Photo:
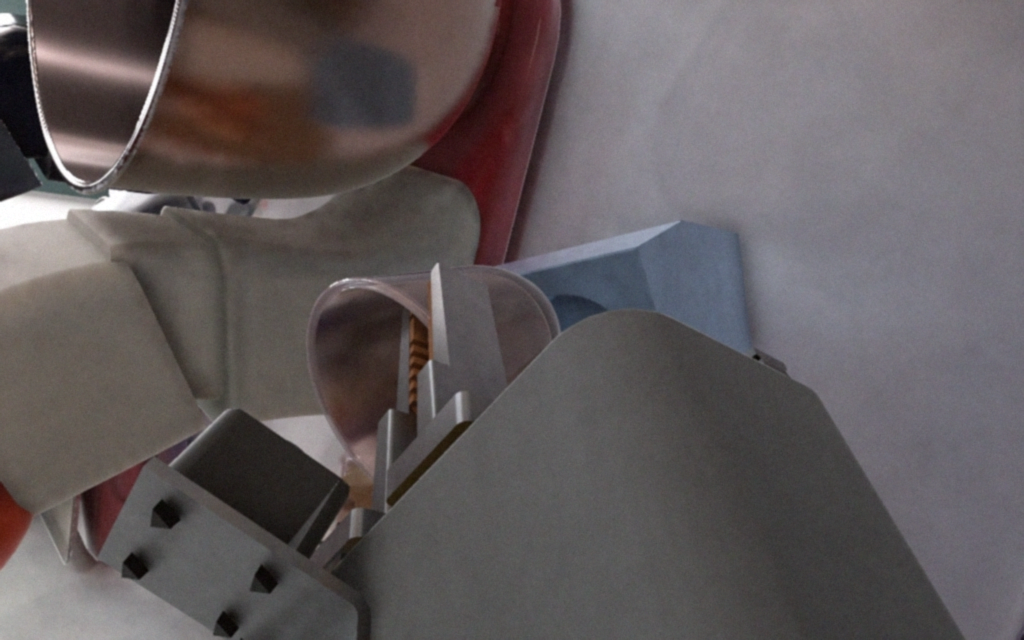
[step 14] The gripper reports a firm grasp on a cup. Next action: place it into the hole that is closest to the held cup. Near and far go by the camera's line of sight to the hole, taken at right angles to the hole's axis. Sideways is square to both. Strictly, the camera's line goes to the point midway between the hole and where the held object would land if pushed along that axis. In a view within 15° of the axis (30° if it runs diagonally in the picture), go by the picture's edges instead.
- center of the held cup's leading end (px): x=515, y=324
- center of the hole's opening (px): x=577, y=362
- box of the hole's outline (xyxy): [519, 294, 644, 427]
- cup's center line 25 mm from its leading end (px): x=470, y=351
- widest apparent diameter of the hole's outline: 145 px
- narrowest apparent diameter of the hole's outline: 110 px
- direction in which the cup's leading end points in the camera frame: [0.60, -0.34, 0.73]
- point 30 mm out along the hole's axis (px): x=533, y=396
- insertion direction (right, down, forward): [0.59, -0.35, 0.73]
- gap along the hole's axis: 22 mm
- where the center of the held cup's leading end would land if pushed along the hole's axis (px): x=549, y=304

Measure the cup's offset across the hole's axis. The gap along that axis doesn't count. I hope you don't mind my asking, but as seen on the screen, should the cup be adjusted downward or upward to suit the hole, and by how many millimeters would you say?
Downward, 25 mm

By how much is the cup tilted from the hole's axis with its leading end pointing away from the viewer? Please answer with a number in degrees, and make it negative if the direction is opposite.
0

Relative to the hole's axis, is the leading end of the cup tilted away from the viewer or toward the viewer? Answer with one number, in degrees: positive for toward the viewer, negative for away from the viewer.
0

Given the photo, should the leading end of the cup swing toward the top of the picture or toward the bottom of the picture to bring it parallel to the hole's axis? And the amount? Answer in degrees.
0°
